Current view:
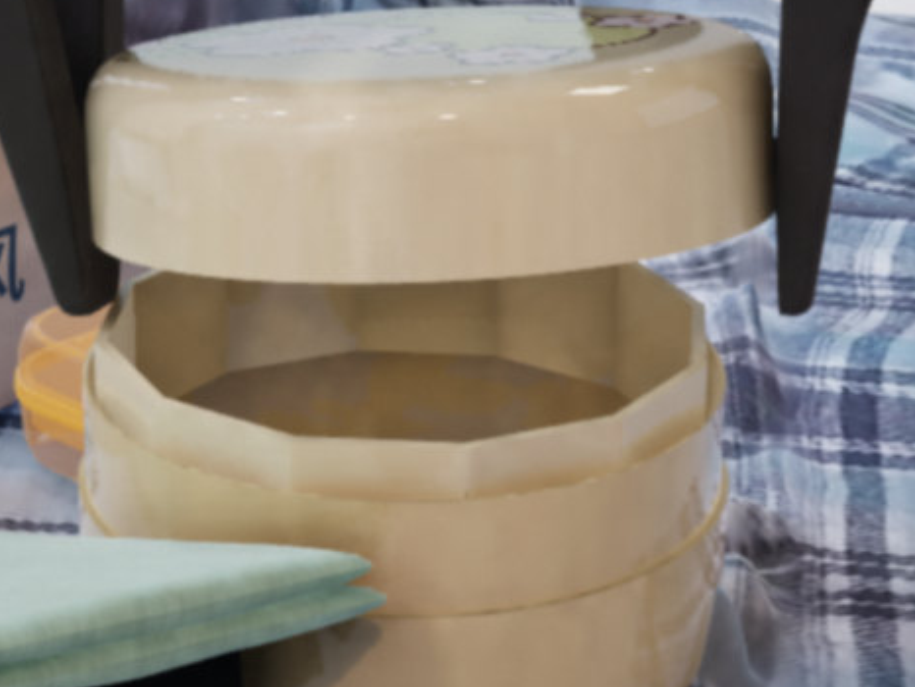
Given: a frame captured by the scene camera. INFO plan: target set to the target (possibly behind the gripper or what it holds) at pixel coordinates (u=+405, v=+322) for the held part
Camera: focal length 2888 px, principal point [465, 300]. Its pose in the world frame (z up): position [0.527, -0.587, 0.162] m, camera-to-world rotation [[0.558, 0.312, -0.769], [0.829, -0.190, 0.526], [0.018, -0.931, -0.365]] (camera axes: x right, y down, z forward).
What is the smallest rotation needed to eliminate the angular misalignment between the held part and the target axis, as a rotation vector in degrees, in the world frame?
[2, 10, 0]

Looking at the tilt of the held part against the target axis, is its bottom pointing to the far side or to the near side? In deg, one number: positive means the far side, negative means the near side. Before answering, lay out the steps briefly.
If it were straight, the held part would be seen about 70° from end-on
It's seen about 80° from end-on
Its upper end leans 80 - 70 = 10° to the far side, so its bottom points to the near side
Final answer: -10

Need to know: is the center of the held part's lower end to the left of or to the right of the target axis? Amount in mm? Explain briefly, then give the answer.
Bottom at [434, 214], target at [405, 322]
Gap along the axis ≈ 12.7 mm
Pushed straight on, it lands at [432, 321]
Its miss has a component of 26.9 px right
Scale that way ≈ 8.97 px/mm
Offset = 26.9 / 8.97 = 3.0 mm
Final answer: right, 3.0 mm

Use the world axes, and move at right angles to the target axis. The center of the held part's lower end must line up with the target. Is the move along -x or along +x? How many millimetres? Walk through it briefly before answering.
Move right ≈ -3.0 mm, along [0.55, 0.84, 0.00]
Move to the far side ≈ -0.5 mm, along [-0.84, 0.55, 0.00]
x: -3.0 × 0.55 + -0.5 × -0.84 = -1.2 mm
Final answer: -x, 1.2 mm

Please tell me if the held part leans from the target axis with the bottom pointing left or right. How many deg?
right, 3°

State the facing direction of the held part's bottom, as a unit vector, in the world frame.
[0.17, -0.04, -0.98]

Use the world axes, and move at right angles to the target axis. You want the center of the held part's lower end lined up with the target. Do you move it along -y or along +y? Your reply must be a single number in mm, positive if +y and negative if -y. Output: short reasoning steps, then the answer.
Move right ≈ -3.0 mm, along [0.55, 0.84, 0.00]
Move to the far side ≈ -0.5 mm, along [-0.84, 0.55, 0.00]
y: -3.0 × 0.84 + -0.5 × 0.55 = -2.8 mm
Final answer: -2.8

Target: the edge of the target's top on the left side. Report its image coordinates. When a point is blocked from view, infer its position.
[98, 318]

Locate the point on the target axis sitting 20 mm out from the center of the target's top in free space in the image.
[407, 151]

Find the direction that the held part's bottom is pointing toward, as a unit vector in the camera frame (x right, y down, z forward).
[0.04, 0.98, 0.21]

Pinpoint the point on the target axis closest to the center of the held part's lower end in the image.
[406, 215]

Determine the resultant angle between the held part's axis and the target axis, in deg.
10°
